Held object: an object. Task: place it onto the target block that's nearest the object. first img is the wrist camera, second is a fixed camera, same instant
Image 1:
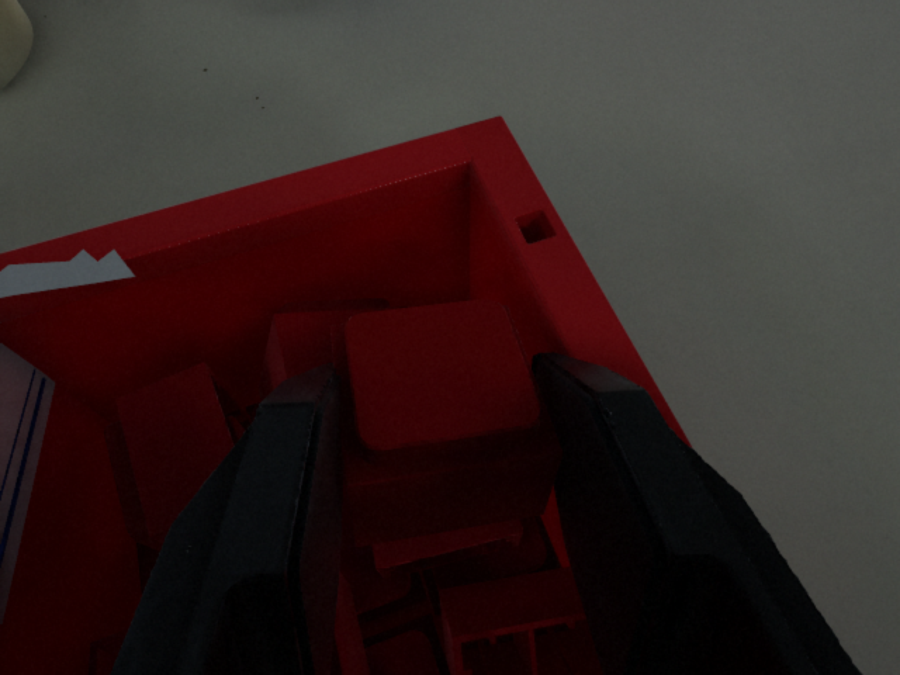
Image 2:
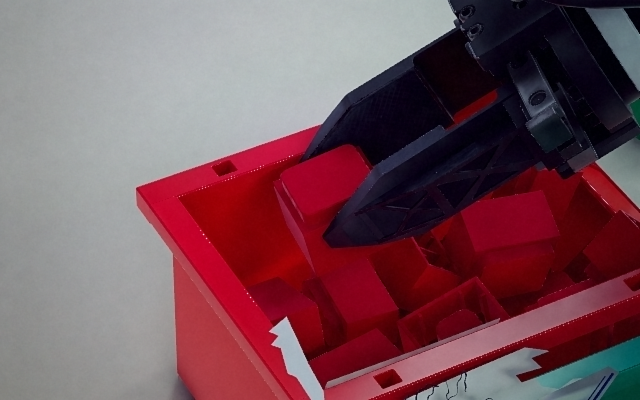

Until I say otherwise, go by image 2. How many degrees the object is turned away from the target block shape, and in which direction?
2° clockwise
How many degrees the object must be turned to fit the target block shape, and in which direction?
2° counterclockwise
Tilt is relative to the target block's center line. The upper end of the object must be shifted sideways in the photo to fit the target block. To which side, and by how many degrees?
Right, 14°
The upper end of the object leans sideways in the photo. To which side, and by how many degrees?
Left, 14°
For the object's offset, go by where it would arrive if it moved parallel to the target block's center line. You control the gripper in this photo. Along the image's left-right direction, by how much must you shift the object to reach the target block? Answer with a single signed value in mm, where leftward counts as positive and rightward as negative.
-3.6 mm
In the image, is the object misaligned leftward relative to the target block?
Yes
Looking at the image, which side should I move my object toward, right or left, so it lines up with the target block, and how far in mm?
Right, 3.6 mm
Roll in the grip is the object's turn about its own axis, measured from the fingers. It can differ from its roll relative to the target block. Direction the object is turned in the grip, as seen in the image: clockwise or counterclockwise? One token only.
counterclockwise
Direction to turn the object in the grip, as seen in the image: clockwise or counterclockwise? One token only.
clockwise
